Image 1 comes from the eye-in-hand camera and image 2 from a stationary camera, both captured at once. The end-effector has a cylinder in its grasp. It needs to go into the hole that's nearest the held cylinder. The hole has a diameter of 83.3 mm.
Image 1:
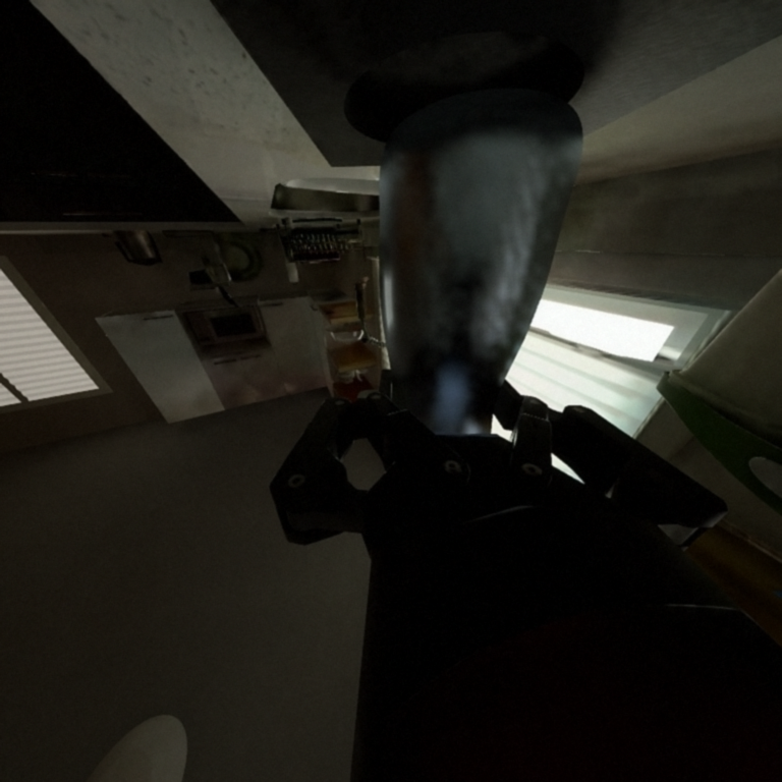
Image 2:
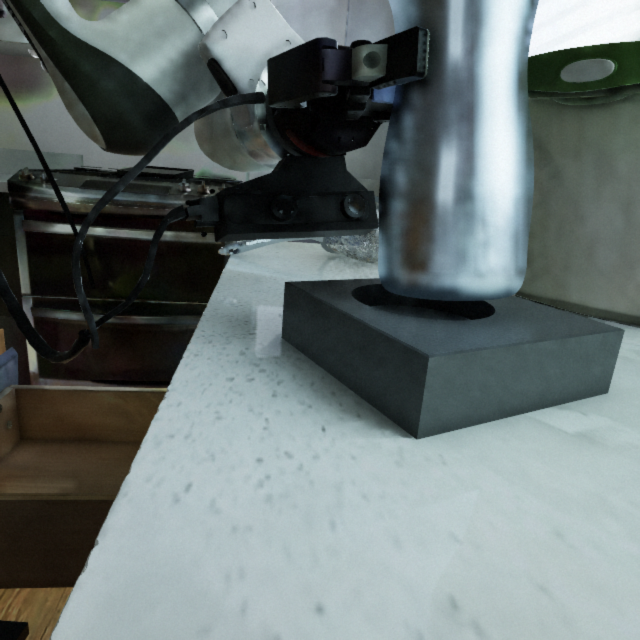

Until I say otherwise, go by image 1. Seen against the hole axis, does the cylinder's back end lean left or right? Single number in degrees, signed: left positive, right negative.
1
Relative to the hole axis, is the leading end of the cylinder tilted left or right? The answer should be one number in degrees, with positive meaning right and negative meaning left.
1
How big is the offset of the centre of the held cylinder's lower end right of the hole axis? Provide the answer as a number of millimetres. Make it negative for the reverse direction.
10.0
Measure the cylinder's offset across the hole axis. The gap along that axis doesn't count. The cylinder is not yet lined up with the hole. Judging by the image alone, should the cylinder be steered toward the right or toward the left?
Toward the left
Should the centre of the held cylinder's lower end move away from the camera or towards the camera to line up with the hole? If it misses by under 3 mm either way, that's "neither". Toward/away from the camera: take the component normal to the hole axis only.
towards
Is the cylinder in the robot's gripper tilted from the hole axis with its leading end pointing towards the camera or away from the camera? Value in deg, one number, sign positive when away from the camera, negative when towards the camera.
6
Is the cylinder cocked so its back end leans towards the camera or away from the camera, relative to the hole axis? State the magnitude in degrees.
6° towards
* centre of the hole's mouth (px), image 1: (452, 112)
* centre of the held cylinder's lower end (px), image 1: (474, 144)
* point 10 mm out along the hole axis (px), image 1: (449, 148)
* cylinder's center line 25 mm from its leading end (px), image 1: (465, 215)
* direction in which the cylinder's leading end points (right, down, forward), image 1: [0.02, -0.89, -0.46]
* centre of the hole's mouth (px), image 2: (421, 299)
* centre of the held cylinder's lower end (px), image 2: (448, 290)
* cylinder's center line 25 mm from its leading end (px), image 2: (450, 247)
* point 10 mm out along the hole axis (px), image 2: (424, 283)
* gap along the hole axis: 7.2 mm
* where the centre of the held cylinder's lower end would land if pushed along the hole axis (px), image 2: (446, 301)
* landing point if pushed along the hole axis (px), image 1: (477, 119)
